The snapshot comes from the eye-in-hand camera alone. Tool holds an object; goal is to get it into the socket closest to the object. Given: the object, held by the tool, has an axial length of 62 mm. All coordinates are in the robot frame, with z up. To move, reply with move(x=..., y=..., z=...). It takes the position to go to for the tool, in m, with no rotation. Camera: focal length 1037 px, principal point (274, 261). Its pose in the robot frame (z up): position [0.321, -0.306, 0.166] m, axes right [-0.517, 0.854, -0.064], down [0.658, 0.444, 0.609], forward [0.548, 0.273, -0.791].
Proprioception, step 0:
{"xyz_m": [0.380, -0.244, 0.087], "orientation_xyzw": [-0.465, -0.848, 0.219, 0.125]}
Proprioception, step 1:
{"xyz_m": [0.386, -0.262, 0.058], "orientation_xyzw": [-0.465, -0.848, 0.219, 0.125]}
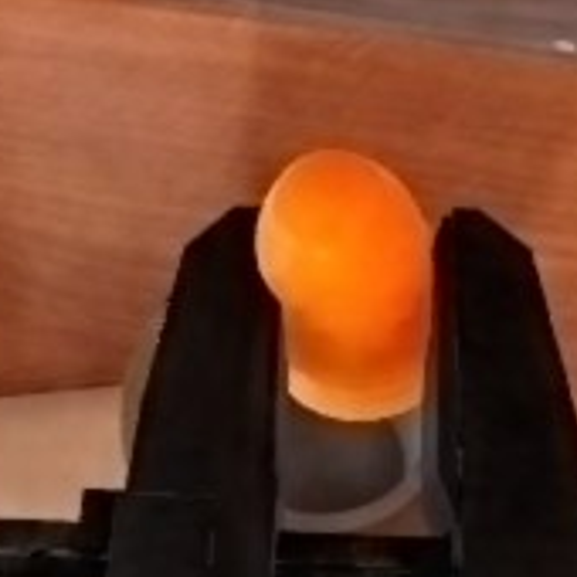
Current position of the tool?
[0.386, -0.262, 0.058]
